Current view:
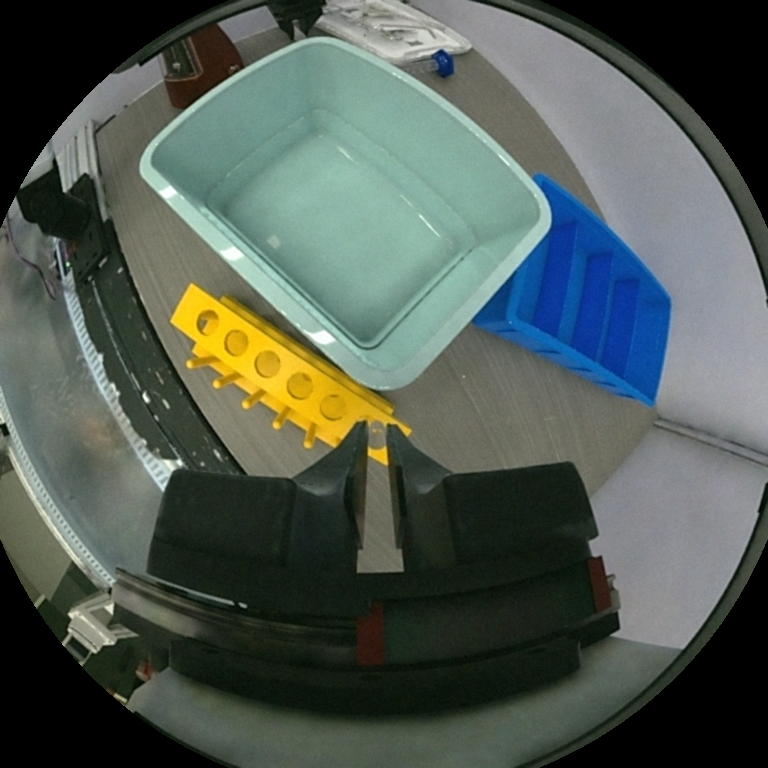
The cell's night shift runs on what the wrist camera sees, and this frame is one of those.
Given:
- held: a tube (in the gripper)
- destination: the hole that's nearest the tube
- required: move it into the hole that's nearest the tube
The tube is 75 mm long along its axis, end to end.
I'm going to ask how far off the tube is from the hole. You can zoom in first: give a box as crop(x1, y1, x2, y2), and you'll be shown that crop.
crop(330, 370, 430, 470)
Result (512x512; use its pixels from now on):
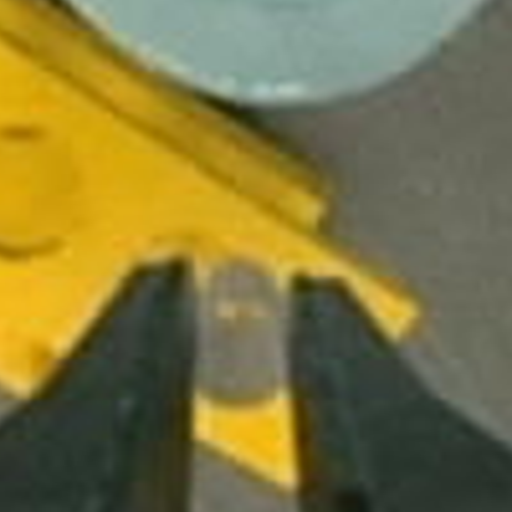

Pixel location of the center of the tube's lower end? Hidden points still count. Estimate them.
(241, 293)

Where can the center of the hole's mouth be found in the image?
(185, 298)

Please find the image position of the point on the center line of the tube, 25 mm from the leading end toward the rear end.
(240, 308)

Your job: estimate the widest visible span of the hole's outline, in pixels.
134

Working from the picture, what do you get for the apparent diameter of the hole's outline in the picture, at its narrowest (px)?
126

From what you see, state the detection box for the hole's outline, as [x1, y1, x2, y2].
[118, 233, 251, 360]

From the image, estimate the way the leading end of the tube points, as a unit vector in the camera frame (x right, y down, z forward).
[-0.02, 0.07, 1.00]

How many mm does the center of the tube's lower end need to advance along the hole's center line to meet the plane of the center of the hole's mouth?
Hard to tell at this size: probably 0 to 20 mm. A closer look would settle it.

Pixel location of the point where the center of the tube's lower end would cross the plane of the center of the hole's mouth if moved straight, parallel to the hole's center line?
(228, 264)

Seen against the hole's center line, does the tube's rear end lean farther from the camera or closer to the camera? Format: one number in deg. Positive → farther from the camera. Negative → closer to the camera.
-15

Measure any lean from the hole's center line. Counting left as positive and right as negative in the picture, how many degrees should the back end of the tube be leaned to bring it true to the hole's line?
-3°

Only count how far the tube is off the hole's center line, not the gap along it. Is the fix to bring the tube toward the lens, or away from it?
Away from the lens, 2.6 mm.

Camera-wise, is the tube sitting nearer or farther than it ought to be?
nearer
